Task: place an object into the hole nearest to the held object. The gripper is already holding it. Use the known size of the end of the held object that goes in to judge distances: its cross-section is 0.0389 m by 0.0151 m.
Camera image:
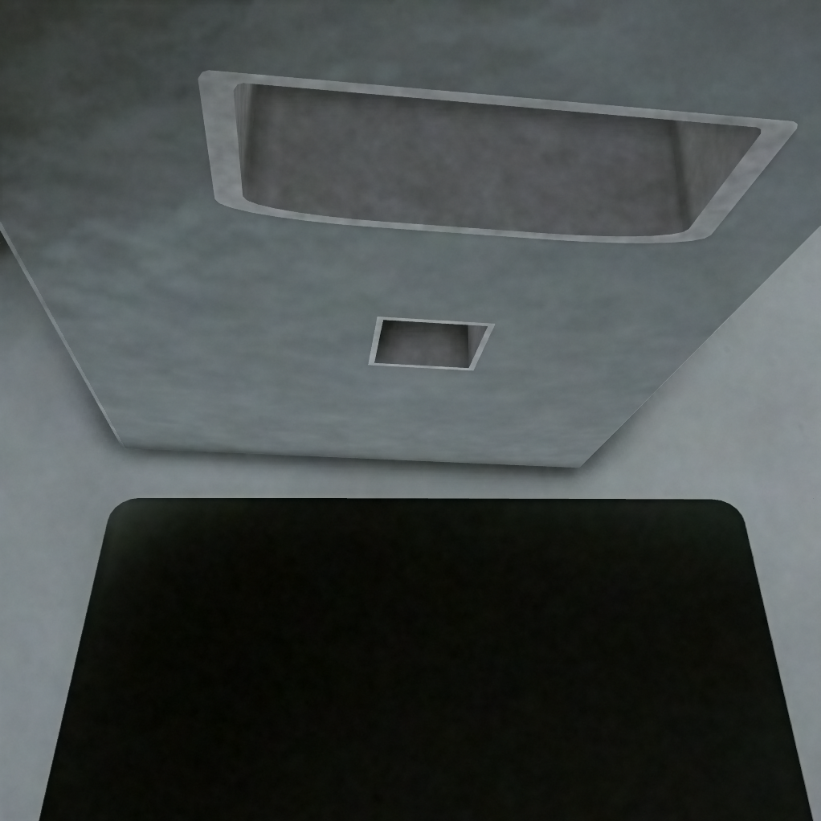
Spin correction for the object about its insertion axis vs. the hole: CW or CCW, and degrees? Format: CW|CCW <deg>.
CW 9

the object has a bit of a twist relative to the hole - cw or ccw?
ccw

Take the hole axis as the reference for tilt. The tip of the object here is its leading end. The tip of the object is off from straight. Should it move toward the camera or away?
toward

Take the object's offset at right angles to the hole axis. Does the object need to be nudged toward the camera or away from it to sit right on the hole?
Away from it

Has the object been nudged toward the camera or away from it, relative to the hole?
Toward it

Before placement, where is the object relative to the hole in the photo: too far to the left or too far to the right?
It's too far to the left.
